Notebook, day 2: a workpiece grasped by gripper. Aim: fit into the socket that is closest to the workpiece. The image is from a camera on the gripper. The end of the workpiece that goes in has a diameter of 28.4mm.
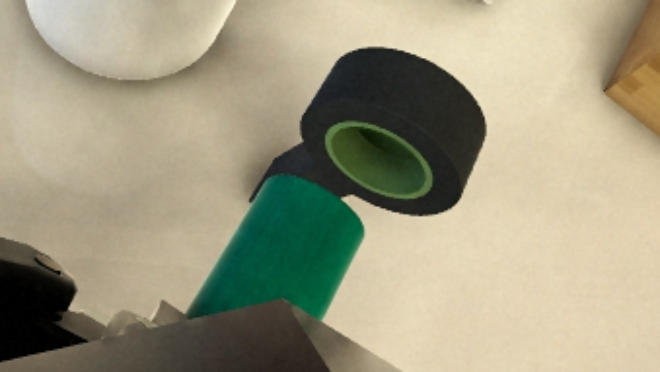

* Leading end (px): x=315, y=207
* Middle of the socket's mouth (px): x=377, y=161
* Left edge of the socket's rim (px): x=332, y=137
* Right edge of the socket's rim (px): x=423, y=186
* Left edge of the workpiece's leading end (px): x=266, y=180
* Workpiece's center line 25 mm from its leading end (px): x=266, y=295
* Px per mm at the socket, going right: 3.6
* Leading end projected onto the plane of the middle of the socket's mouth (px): x=360, y=126

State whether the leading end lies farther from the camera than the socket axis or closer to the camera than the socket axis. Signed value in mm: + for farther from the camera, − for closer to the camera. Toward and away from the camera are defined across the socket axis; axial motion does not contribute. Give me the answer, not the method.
-11.9

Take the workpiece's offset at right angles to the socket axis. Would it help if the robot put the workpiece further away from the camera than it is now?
Yes

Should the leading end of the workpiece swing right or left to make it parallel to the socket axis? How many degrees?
0°

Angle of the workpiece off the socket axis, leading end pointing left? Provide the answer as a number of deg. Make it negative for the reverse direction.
0

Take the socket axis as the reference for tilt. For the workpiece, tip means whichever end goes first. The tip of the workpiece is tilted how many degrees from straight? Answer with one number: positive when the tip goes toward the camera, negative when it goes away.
+3°
